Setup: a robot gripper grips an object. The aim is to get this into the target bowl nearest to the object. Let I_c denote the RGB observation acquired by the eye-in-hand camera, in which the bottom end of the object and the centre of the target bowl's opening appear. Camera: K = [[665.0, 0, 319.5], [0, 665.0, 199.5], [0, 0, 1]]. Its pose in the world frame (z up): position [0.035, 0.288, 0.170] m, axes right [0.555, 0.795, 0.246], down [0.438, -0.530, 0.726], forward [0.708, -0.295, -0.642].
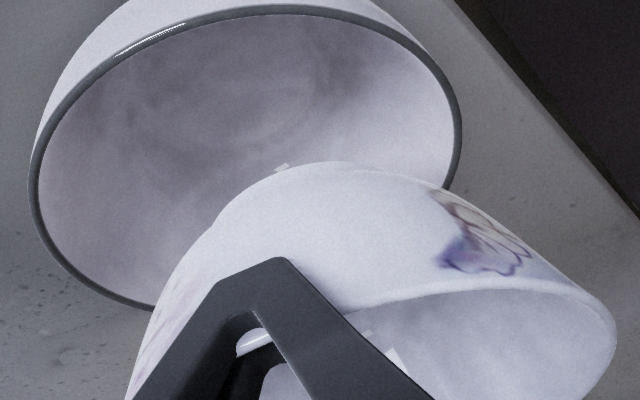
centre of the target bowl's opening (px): (261, 197)
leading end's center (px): (309, 233)
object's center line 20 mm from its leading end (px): (327, 292)
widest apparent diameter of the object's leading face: 207 px
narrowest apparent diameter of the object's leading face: 124 px
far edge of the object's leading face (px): (323, 287)
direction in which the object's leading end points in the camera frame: [-0.25, -0.73, 0.63]
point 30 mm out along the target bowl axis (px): (285, 291)
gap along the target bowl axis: 1.3 mm
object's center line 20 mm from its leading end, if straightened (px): (327, 292)
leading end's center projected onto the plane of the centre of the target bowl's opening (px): (308, 230)
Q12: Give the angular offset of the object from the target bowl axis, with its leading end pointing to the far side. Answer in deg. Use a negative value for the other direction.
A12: -1
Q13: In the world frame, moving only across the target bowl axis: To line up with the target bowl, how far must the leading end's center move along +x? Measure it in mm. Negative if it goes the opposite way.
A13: -21.3
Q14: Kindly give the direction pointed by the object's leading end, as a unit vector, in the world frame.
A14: [-0.01, 0.01, -1.00]
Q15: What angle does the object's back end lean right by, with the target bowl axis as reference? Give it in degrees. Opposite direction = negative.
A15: 0
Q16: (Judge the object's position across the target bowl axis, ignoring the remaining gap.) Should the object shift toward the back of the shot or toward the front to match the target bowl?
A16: Toward the front
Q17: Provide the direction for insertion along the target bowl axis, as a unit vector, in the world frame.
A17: [0.00, 0.00, -1.00]
